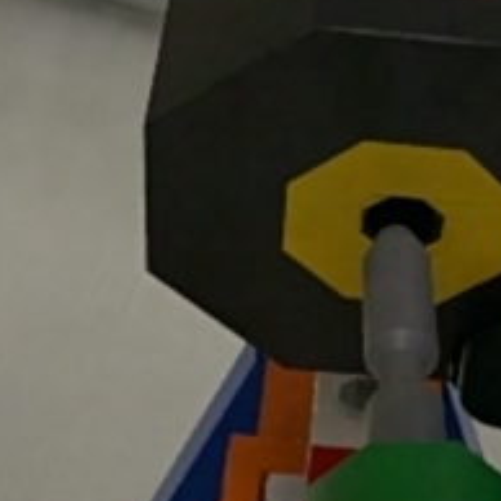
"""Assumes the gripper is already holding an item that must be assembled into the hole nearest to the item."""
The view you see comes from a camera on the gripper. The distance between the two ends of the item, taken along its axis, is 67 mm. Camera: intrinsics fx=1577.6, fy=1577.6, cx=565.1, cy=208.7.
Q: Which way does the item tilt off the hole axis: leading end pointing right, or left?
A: Left
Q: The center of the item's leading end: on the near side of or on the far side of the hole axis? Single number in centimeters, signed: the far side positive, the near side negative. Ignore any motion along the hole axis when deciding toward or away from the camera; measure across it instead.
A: -0.66
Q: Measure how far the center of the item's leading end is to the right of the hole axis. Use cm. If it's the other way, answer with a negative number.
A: -0.06
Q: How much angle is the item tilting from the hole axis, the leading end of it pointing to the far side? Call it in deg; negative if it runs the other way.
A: 11
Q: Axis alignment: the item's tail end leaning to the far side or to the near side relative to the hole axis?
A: Near side
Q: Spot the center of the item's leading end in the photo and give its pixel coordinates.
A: (395, 236)
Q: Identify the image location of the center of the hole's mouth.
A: (402, 226)
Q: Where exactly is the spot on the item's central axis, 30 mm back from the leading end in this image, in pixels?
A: (408, 480)
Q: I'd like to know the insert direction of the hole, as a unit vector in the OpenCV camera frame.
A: [-0.05, -0.73, 0.68]
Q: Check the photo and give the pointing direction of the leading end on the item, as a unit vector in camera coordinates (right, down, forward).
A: [-0.12, -0.59, 0.80]
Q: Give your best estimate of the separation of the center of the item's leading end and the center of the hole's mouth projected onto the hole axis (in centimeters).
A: 0.72 cm
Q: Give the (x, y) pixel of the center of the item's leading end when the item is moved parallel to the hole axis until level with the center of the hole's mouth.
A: (397, 178)
